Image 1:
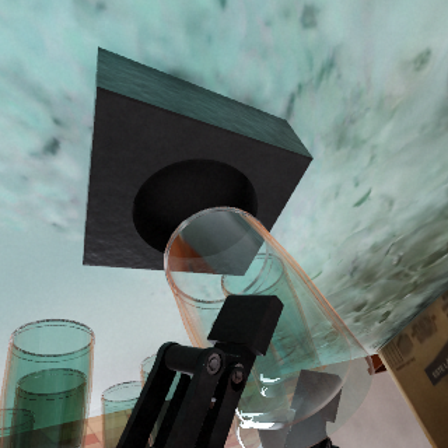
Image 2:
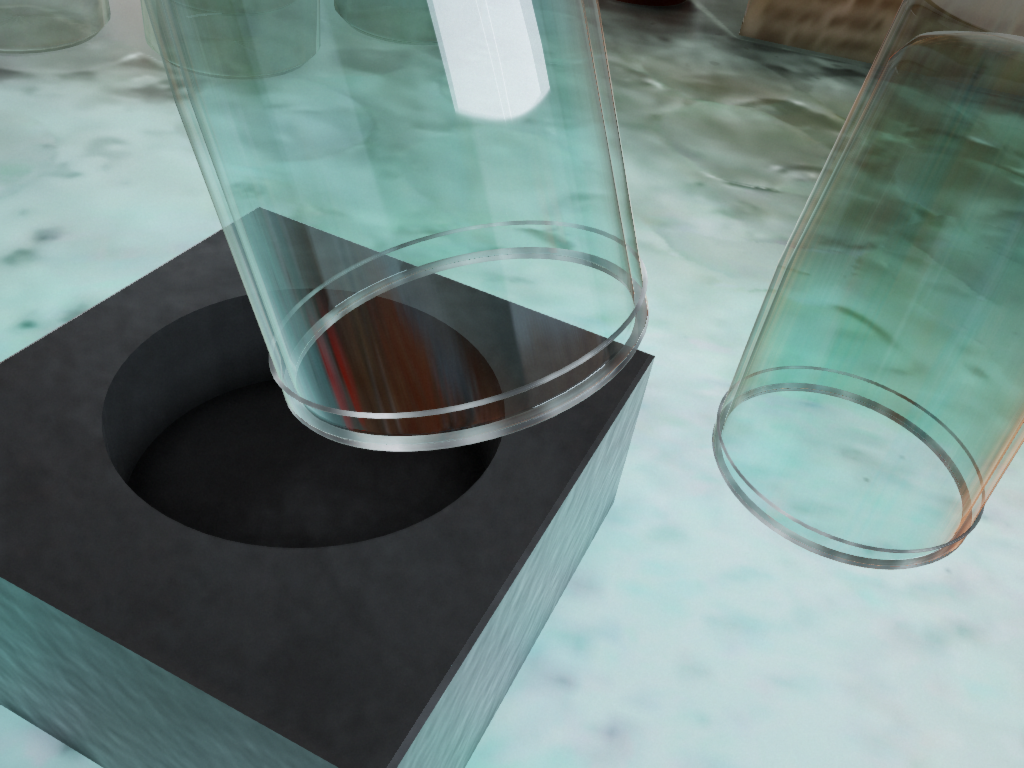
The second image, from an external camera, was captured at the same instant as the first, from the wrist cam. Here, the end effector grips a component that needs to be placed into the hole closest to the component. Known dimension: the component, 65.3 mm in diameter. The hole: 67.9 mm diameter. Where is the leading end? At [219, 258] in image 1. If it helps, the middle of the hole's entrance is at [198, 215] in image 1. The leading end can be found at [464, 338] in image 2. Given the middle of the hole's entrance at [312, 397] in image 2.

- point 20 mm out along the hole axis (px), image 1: [205, 240]
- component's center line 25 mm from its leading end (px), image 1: [232, 279]
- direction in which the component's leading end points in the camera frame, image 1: [-0.39, -0.50, 0.77]
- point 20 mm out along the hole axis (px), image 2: [310, 303]
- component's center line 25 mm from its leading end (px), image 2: [429, 206]
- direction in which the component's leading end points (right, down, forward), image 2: [0.20, 0.83, 0.53]
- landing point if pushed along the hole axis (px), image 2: [459, 388]
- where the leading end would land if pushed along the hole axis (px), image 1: [215, 245]
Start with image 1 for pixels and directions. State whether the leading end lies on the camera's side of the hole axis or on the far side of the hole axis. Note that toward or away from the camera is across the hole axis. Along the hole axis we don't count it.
far side
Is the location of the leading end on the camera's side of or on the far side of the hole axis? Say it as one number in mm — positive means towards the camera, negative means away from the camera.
-26
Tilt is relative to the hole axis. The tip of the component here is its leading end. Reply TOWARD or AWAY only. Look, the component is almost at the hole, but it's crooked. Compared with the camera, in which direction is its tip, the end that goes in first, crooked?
AWAY
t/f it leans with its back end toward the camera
true
